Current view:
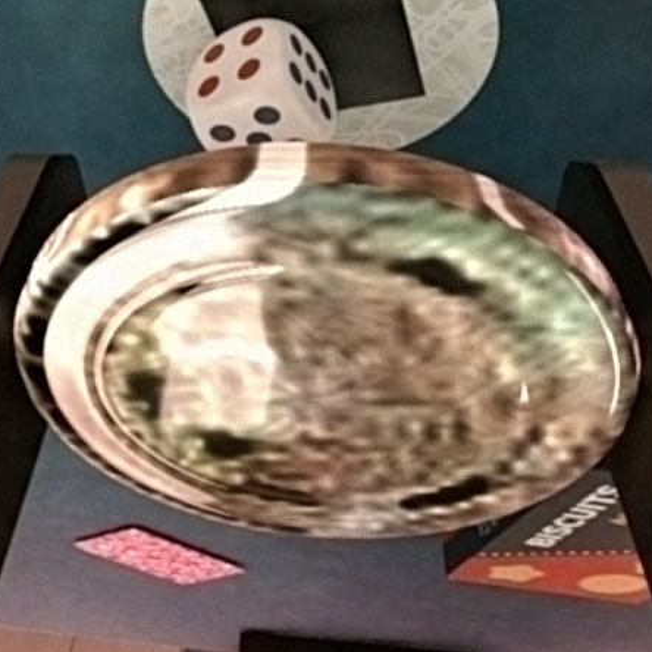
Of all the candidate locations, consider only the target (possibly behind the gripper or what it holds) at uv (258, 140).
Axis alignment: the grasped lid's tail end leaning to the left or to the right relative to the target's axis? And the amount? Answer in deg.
1 deg left
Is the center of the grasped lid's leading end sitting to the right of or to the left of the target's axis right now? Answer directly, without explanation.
right
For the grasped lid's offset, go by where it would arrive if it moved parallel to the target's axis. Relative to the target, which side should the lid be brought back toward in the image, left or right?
Left
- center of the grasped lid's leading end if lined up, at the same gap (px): [241, 378]
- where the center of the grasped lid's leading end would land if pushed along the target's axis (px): [312, 118]
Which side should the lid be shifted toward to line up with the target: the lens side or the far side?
the far side
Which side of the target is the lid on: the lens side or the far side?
the lens side
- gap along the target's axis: 32.4 mm
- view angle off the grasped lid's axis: 59 deg
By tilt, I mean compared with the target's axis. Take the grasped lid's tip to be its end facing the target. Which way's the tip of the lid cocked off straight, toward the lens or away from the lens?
Away
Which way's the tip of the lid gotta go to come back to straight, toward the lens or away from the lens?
Toward
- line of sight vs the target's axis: 50 deg
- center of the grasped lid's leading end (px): [313, 360]
